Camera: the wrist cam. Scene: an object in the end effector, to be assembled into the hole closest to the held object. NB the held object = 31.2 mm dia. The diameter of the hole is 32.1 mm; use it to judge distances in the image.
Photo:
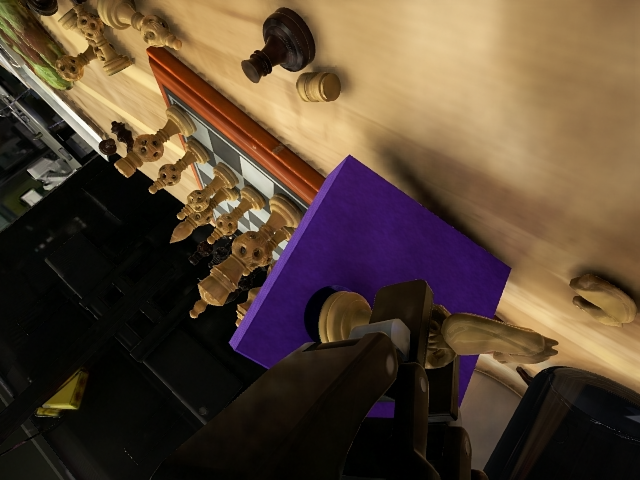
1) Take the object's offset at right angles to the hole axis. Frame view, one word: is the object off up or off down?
down
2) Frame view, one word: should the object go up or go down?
up
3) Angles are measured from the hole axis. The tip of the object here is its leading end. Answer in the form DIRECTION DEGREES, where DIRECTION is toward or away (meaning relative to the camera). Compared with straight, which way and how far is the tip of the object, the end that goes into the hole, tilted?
toward 26
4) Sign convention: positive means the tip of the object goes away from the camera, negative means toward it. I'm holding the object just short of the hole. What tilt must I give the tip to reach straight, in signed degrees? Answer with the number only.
26
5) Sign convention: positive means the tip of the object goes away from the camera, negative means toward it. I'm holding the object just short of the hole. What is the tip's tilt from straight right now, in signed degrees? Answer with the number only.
-26
